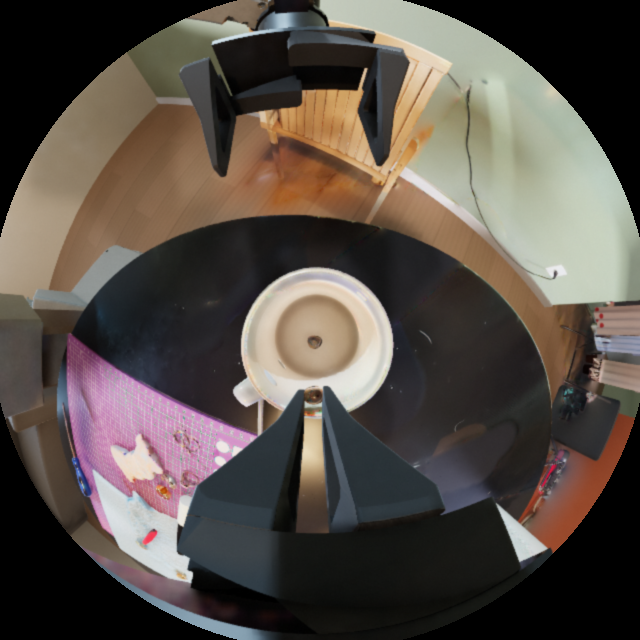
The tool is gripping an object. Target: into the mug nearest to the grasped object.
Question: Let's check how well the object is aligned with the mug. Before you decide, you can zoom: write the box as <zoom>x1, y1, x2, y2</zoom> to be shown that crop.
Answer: <zoom>170, 170, 550, 550</zoom>
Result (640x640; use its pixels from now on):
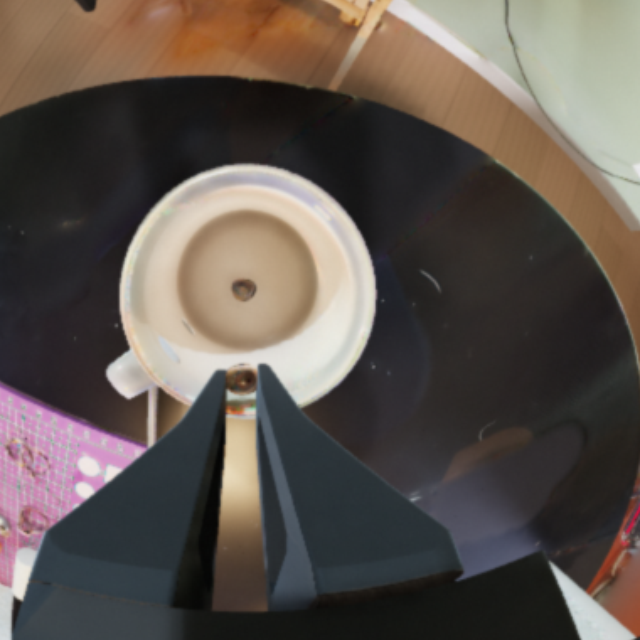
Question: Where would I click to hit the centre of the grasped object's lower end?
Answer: (242, 377)
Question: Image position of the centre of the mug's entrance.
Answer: (245, 299)
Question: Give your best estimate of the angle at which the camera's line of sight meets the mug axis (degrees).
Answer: 7.3 degrees
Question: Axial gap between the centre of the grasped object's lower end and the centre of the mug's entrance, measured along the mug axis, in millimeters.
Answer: Unclear from nearly end-on: roughly 1 to 13 mm. A look from the side would settle it.
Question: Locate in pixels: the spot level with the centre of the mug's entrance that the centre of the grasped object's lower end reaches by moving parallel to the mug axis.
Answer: (242, 374)
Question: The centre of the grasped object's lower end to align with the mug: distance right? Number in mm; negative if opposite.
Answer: +0.8
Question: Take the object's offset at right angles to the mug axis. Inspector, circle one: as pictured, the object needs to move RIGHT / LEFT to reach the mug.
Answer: Right
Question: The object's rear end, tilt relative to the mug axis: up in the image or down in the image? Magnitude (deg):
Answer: Unclear from this view: somewhere between 14.0 degrees down and 67.0 degrees down. A closer look or another angle would help.
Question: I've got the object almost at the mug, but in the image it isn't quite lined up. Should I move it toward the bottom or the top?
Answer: top
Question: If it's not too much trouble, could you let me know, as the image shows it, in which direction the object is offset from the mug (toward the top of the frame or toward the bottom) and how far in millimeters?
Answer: Toward the bottom of the frame, 23.0 mm
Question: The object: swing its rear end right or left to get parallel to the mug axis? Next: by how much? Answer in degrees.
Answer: Hard to tell from this view: somewhere between 24.0 degrees left and 28.0 degrees right. A closer look or another angle would help.
